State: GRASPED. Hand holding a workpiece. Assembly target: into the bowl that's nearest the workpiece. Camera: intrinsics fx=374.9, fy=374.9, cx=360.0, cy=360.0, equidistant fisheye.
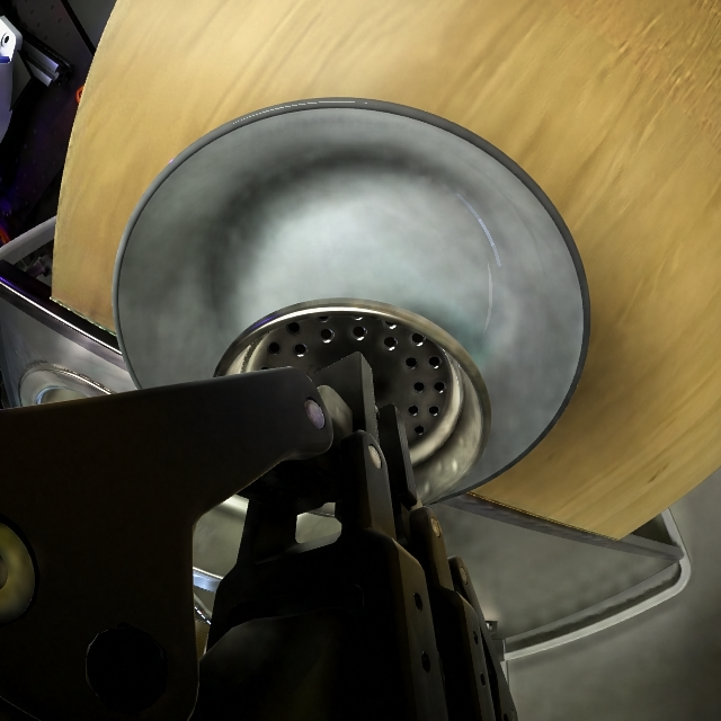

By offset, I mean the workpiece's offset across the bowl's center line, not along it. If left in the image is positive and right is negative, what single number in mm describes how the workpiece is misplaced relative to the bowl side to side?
-4.4 mm
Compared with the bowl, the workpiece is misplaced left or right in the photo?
Right
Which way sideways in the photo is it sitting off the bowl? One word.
right
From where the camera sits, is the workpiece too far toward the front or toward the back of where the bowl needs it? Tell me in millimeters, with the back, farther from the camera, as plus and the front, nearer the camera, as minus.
-1.6 mm
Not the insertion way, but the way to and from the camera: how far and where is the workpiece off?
1.6 mm too close to the camera
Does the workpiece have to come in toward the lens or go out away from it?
out
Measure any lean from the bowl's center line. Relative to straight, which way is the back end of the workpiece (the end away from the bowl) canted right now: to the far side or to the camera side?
Camera side
